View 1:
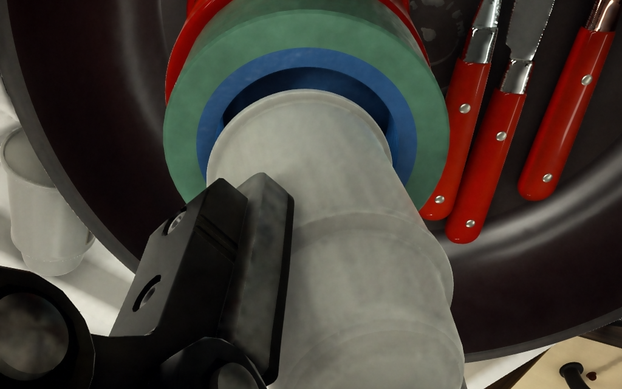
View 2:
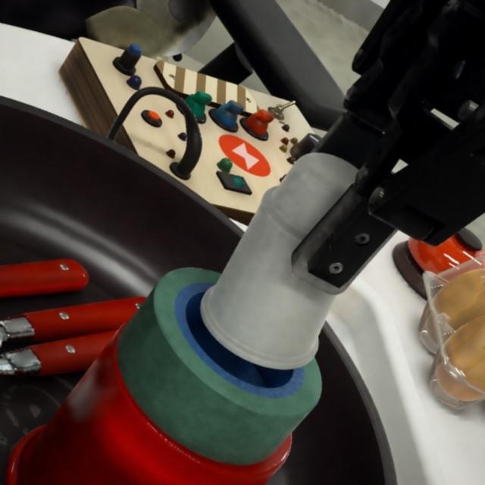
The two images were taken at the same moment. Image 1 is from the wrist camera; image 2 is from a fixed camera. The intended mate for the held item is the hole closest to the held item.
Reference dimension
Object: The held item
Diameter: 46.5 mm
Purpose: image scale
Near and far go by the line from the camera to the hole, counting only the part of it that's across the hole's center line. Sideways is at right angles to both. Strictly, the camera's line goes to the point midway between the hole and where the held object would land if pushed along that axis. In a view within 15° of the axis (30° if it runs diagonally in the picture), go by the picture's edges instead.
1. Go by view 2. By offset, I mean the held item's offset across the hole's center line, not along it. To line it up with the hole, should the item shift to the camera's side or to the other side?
the camera's side
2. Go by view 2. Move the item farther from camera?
No
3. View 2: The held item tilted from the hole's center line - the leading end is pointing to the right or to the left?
right
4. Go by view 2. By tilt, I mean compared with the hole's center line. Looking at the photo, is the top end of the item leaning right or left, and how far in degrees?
Left, 10°
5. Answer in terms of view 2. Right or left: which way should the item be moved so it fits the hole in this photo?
left
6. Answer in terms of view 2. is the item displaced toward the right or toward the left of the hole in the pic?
toward the right
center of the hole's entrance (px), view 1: (307, 154)
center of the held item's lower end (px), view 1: (300, 178)
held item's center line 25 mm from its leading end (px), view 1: (318, 230)
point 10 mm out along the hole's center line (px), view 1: (307, 175)
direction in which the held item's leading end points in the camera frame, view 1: [-0.17, -0.46, 0.87]
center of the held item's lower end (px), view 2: (258, 326)
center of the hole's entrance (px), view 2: (240, 338)
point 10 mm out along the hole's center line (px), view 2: (255, 320)
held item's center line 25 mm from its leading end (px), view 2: (284, 274)
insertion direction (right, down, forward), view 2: [-0.54, 0.70, 0.46]
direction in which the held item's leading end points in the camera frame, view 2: [-0.37, 0.78, 0.50]
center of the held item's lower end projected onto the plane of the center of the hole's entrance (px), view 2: (247, 340)
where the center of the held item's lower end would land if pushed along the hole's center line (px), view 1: (300, 161)
